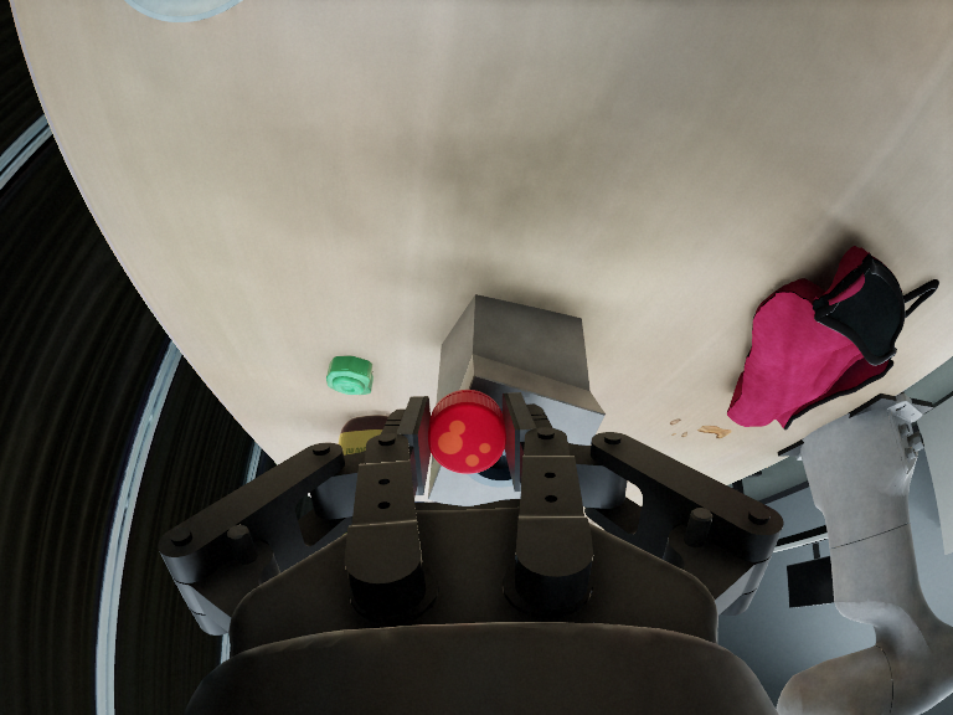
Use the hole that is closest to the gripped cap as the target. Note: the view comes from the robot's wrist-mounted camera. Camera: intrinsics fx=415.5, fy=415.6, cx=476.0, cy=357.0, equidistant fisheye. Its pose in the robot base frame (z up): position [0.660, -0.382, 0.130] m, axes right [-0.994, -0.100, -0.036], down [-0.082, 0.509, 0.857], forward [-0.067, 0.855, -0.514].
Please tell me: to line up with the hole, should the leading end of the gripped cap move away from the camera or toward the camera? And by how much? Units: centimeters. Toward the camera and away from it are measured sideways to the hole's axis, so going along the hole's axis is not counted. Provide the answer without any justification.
1.69 cm away

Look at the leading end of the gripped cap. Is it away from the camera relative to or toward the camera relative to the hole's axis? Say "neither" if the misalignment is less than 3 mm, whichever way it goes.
Toward

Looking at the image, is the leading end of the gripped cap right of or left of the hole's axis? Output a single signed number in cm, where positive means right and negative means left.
-1.38

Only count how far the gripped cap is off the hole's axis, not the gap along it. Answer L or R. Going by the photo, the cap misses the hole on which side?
L

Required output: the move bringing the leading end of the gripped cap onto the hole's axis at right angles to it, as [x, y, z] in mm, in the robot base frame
[-17.0, 10.5, 8.8]
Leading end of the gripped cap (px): (466, 424)

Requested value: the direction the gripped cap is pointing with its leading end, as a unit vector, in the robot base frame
[-0.01, 0.73, -0.68]

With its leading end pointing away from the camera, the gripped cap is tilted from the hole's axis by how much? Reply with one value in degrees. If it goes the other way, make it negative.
+7

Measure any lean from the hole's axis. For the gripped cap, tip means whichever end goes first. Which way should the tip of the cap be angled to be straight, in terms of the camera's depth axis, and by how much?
Toward the camera, 7°
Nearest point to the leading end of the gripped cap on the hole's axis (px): (504, 456)
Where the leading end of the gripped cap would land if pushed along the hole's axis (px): (466, 418)
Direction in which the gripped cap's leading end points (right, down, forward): [-0.04, -0.21, 0.98]
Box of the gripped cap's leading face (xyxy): [429, 389, 503, 458]
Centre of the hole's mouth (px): (503, 450)
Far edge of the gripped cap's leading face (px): (471, 457)
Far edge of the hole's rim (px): (506, 480)
